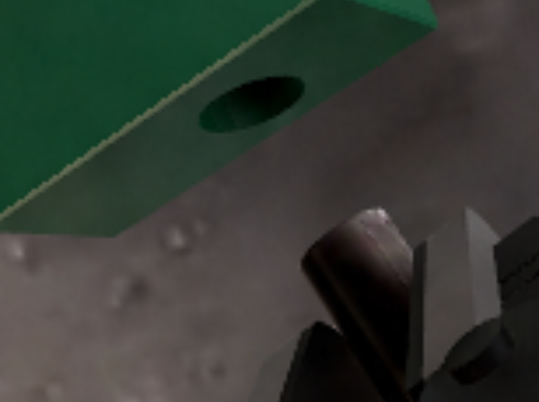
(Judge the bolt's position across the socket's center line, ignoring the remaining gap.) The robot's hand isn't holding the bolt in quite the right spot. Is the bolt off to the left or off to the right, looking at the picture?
It's off to the right.
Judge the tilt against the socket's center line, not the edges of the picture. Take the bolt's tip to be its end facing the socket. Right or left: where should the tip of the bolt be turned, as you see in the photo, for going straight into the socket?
right
